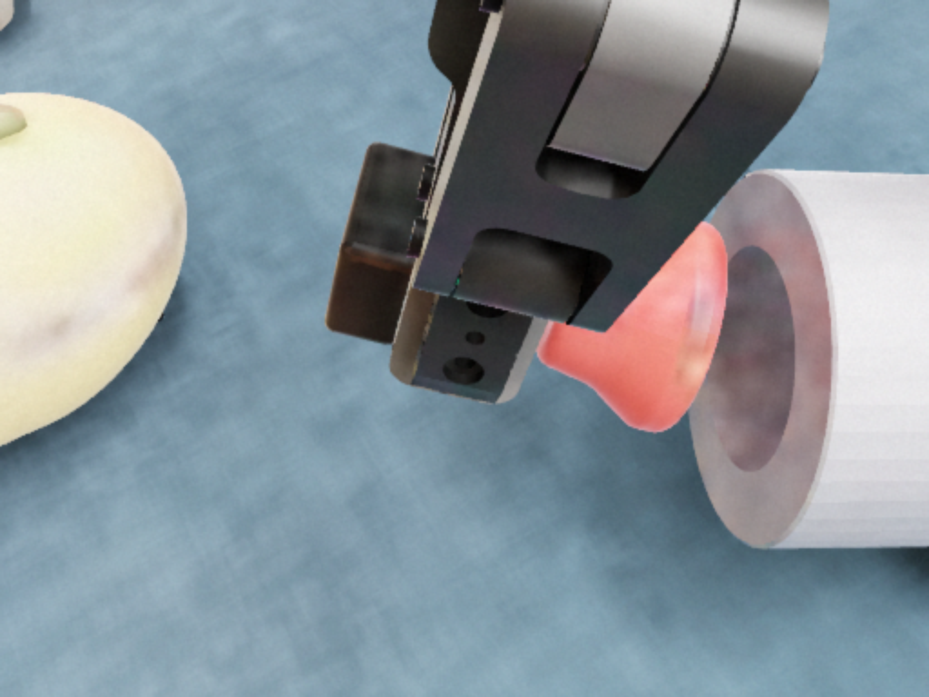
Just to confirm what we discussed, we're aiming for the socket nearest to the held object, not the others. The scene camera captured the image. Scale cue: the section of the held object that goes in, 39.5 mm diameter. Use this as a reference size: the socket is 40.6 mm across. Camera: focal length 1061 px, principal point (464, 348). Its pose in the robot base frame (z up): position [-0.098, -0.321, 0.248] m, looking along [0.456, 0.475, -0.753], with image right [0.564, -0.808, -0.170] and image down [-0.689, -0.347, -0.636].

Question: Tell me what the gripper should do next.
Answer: Swing the held object's rear end 13° toward the bottom of the picture, pivoting on its leading end. Shift the held object 5.1 mm toward the bottom of the picture and 5.1 mm nearer to the camera. Then push it straight in.
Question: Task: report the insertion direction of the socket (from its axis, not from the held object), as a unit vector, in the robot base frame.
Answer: [0.61, -0.75, -0.27]
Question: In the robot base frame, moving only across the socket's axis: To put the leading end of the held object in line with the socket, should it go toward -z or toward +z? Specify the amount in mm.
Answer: +z, 0.4 mm
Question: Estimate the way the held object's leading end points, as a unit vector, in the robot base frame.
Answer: [0.43, -0.81, -0.39]
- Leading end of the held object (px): (687, 330)
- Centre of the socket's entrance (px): (746, 358)
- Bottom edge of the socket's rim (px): (744, 471)
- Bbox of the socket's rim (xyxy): [706, 245, 795, 471]
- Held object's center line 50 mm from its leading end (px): (423, 264)
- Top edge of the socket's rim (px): (747, 245)
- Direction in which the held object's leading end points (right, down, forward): [0.97, 0.23, 0.11]
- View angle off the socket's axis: 68°
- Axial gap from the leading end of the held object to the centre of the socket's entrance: 9.4 mm
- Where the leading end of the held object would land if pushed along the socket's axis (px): (736, 330)
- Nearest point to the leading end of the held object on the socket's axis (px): (696, 358)
